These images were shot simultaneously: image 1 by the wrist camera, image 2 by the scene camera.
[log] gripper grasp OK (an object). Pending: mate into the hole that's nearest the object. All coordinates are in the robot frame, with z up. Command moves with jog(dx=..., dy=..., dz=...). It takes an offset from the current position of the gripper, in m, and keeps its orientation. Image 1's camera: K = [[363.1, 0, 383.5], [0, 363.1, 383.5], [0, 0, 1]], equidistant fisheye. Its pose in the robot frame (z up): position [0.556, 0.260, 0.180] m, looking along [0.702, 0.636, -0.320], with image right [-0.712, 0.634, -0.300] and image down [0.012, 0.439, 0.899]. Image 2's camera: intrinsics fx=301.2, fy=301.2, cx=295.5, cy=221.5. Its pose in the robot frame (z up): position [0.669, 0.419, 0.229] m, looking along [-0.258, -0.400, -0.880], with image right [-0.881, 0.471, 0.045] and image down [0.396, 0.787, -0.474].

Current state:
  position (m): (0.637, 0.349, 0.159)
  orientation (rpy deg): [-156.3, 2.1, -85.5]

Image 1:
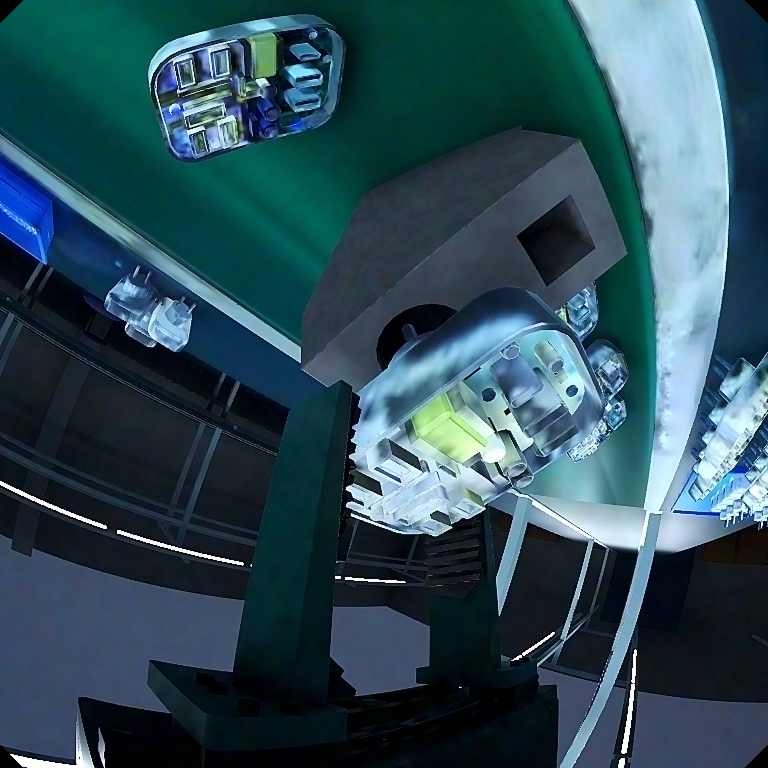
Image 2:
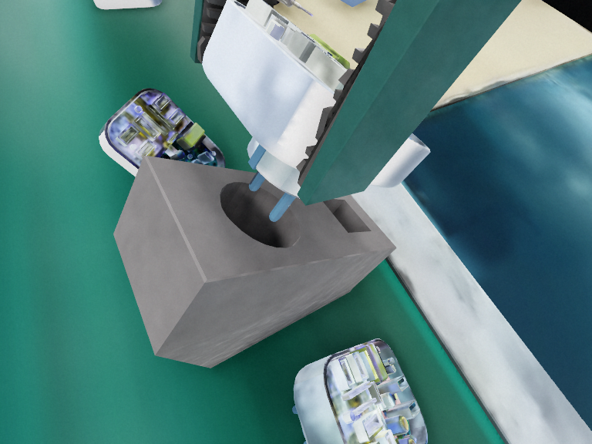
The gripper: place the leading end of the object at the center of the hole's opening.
jog(dx=0.001, dy=0.004, dz=0.000)
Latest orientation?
[-156.3, 2.1, -85.5]
